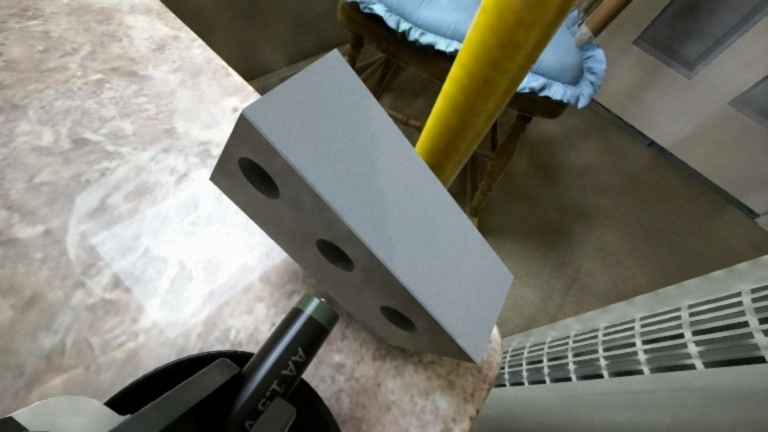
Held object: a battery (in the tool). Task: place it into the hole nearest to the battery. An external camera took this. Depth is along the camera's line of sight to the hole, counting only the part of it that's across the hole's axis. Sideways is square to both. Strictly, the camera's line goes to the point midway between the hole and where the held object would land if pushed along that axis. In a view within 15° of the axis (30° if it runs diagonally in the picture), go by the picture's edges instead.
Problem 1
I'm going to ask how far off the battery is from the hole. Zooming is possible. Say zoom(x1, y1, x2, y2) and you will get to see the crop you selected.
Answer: zoom(200, 122, 510, 432)
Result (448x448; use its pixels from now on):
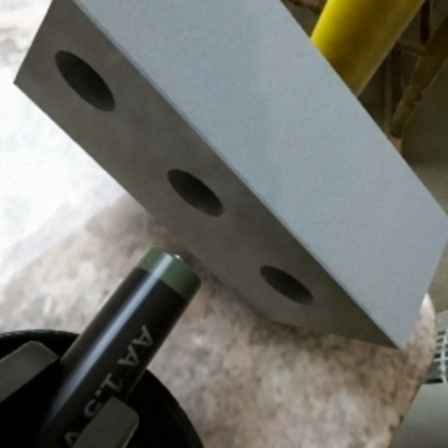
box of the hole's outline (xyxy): [167, 168, 223, 216]
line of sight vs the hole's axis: 69°
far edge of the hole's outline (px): x=188, y=203
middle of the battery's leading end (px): x=179, y=260
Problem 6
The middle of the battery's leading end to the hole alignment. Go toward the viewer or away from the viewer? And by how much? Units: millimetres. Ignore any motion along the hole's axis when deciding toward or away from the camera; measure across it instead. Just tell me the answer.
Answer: 5.1 mm toward
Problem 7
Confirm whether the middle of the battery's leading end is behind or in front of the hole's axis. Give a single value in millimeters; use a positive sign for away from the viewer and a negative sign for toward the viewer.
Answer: 5.1
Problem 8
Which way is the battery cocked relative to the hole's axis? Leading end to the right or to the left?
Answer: left
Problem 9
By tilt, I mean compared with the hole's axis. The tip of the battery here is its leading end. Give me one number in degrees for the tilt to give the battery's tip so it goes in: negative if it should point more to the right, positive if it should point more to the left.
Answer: -2°
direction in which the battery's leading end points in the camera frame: [0.51, -0.70, 0.51]
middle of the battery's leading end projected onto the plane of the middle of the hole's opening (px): x=212, y=217
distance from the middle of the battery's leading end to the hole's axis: 8.2 mm
